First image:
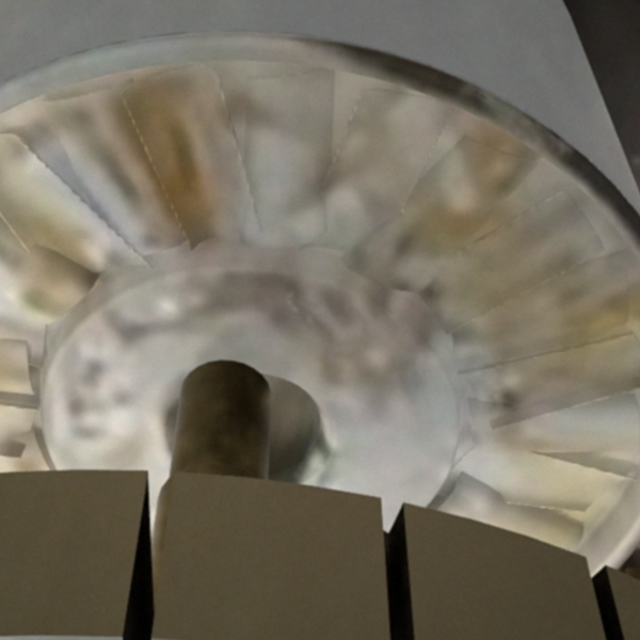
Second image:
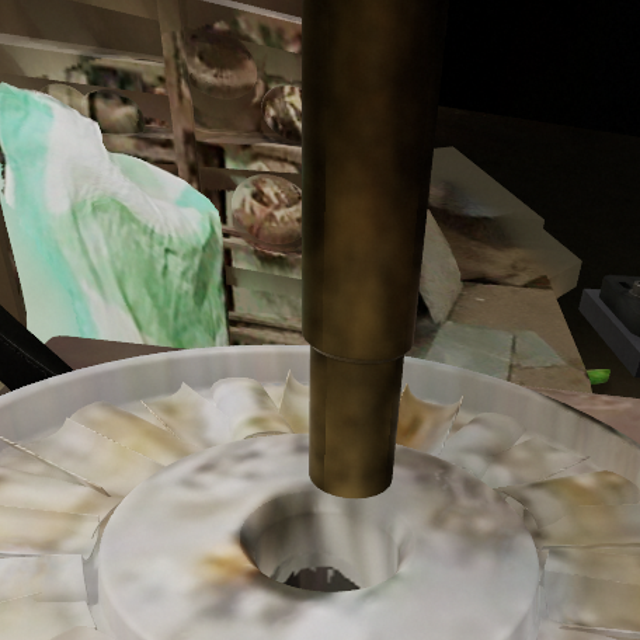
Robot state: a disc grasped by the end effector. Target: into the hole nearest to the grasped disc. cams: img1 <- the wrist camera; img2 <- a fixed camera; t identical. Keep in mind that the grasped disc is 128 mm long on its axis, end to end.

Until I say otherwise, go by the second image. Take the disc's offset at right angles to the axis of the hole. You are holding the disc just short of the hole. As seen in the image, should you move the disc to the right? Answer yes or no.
No
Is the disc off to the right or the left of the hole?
It's off to the right.
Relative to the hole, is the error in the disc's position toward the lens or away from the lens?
Away from the lens
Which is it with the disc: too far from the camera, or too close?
Too far from the camera, 12 mm.
